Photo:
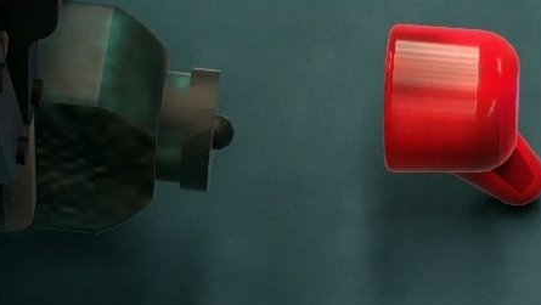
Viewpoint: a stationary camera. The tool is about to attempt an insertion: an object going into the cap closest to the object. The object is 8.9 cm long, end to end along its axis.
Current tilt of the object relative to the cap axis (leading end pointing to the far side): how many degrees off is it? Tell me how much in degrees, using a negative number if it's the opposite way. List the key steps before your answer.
Leading end at (234, 134)
30 mm back along its center line: (76, 117)
If it were straight, that would be at (76, 128)
The difference has a component of 1.7 px to the near side
At about 0.81 px/mm, that's 1.7 / 0.81 = 2.1 mm
Its rear end leans asin(2.1 / 30) = 4° that way, so its leading end points to the far side
Answer: 4
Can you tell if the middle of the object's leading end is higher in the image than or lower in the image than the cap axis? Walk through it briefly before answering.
Leading end at (234, 134), cap at (388, 98)
Gap along the axis ≈ 27.7 mm
Pushed straight in, it lands at (381, 140)
Its miss has a component of 42.4 px toward the bottom of the picture
Scale that way ≈ 5.25 px/mm
Offset = 42.4 / 5.25 = 8.1 mm
Answer: lower
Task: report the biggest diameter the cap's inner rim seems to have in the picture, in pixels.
127 px
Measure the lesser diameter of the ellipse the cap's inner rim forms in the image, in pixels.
9 px
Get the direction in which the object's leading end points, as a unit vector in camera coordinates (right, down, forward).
[0.99, 0.11, 0.01]
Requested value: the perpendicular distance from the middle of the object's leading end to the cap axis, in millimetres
18.3 mm
